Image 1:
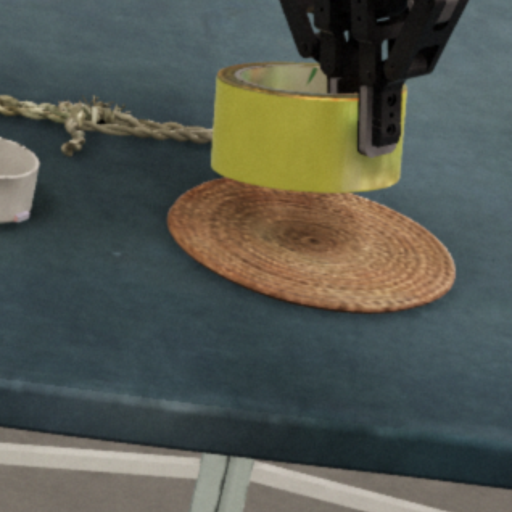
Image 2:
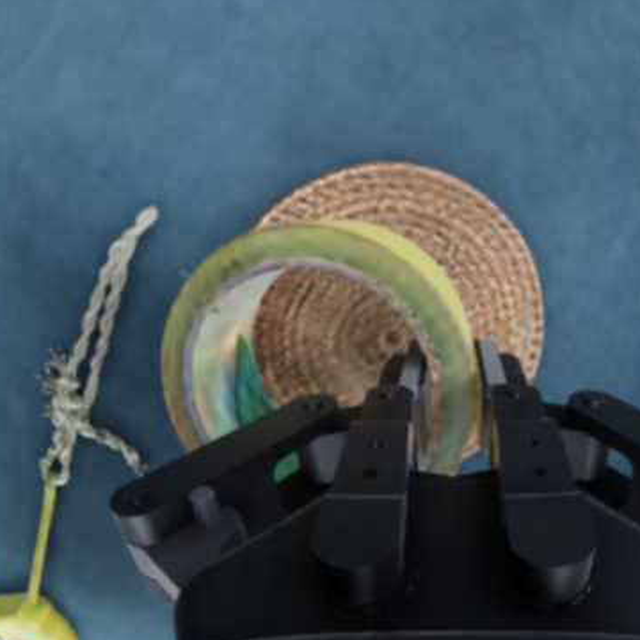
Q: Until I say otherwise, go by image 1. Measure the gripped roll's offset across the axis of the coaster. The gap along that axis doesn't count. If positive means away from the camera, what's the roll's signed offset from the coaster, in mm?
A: +16 mm

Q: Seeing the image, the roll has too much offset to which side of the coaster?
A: The left

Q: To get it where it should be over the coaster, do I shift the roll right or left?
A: right

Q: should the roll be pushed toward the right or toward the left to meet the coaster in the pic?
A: toward the right

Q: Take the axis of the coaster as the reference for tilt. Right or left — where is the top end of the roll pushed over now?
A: It is pushed over to the left.

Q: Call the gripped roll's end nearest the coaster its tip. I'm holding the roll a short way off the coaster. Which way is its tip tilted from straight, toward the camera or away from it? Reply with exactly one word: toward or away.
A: toward

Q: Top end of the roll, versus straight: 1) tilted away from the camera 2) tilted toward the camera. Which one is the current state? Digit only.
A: 1

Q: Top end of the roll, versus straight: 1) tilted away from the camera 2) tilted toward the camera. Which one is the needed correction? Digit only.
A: 2
